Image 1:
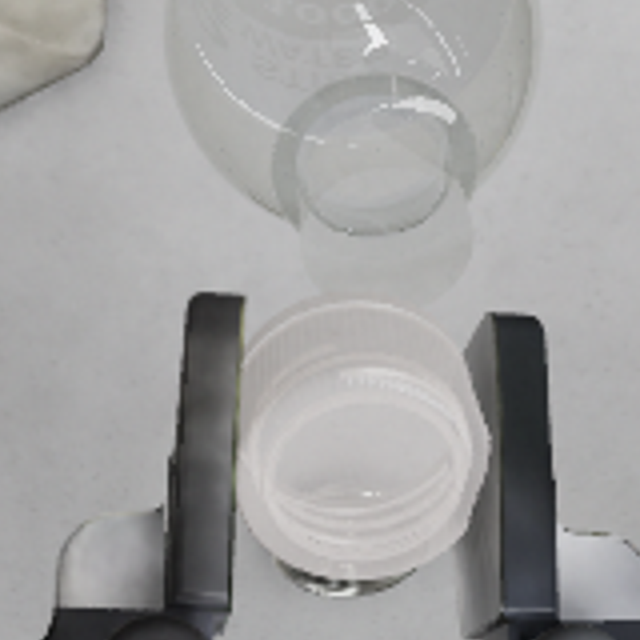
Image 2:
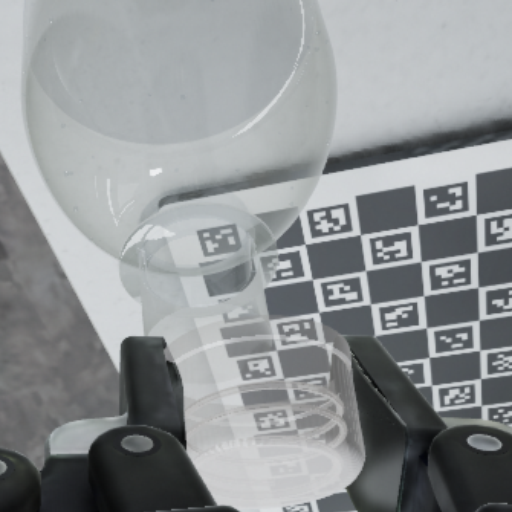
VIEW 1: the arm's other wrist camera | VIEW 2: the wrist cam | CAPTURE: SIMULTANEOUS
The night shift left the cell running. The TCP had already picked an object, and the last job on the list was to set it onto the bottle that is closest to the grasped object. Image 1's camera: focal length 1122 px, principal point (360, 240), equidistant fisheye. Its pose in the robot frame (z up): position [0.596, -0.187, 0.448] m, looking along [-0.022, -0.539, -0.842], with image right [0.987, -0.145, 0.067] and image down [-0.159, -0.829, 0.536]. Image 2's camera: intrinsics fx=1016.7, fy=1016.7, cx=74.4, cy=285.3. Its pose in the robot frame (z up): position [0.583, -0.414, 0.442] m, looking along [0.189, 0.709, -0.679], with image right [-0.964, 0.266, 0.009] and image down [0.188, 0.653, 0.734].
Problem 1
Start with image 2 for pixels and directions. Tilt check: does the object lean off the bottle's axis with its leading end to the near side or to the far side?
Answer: Near side
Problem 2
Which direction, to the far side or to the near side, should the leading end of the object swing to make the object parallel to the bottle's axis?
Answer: Far side
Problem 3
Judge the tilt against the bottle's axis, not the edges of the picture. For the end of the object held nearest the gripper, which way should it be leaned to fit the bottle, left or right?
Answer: right
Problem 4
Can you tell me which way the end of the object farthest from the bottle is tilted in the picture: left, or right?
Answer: Left
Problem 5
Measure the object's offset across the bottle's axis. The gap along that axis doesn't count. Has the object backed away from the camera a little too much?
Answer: No
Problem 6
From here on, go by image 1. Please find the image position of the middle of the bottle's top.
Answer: (376, 175)
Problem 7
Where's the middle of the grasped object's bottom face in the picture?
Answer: (350, 399)
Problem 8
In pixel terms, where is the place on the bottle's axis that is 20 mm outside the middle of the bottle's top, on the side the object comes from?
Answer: (388, 249)
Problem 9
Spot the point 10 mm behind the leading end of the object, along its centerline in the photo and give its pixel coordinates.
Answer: (357, 440)
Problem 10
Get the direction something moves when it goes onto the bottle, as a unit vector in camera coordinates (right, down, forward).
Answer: [-0.07, -0.54, 0.84]
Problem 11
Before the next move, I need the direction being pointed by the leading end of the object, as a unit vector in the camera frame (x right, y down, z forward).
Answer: [-0.09, -0.37, 0.92]
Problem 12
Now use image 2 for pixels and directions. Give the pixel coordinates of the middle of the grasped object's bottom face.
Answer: (252, 363)
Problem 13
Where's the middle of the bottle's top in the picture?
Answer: (198, 271)
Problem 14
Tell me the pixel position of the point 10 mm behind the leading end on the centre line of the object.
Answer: (258, 420)
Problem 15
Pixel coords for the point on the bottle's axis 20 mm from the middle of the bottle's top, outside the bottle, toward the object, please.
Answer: (209, 351)
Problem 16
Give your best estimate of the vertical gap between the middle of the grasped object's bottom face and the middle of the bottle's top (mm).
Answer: 34.2
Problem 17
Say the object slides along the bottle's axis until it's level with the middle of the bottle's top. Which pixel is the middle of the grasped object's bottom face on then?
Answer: (228, 218)
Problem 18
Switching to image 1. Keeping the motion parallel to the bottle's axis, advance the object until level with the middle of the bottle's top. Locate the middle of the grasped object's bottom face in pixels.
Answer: (336, 254)
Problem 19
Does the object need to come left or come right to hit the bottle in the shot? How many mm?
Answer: Right, 7.4 mm
